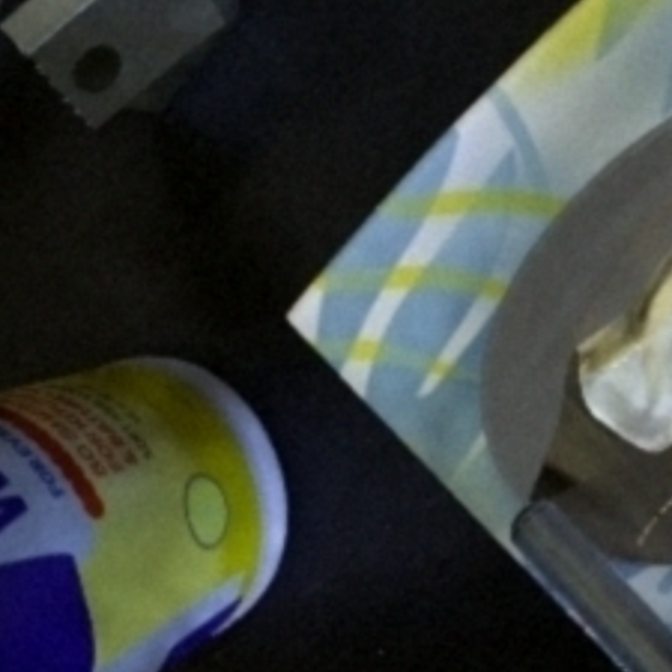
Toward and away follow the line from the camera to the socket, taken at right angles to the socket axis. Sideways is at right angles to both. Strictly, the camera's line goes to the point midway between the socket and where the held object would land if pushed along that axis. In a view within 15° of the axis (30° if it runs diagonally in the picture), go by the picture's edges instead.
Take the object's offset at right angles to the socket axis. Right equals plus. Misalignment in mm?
-2 mm
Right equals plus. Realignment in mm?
2 mm
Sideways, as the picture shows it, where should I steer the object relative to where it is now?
Further right
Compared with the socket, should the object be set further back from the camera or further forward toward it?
Further back
